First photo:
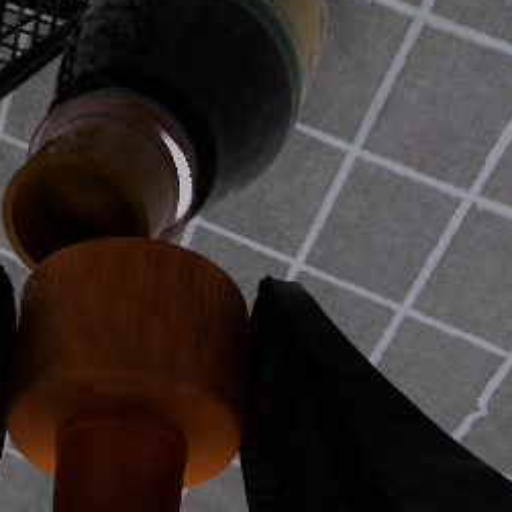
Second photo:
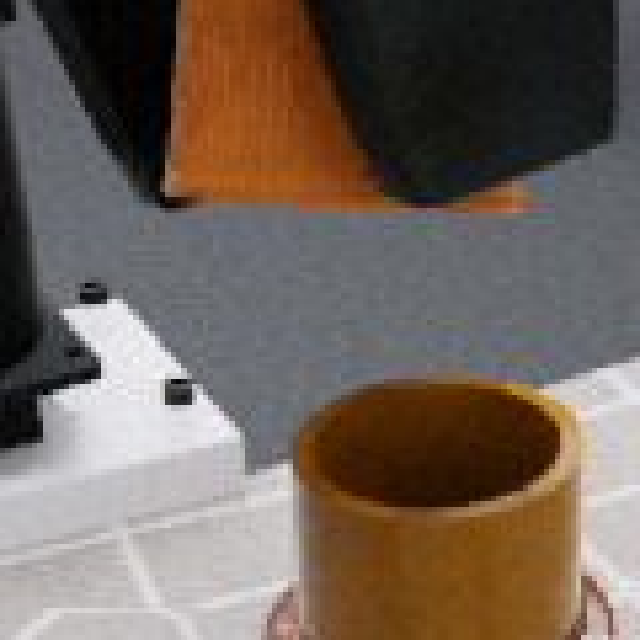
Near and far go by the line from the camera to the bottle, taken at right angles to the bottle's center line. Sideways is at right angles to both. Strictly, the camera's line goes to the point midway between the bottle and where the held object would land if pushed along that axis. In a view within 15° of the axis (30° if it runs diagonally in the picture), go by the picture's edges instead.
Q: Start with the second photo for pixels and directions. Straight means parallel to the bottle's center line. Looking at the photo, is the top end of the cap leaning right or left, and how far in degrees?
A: Right, 6°
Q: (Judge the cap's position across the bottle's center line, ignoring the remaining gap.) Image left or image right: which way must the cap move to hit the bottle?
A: Image right
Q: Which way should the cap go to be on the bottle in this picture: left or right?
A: right
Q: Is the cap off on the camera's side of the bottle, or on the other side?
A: the other side
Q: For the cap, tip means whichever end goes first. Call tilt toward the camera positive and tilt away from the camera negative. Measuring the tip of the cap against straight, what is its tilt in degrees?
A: +20°
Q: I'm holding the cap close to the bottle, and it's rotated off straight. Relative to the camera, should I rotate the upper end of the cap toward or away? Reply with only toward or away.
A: toward
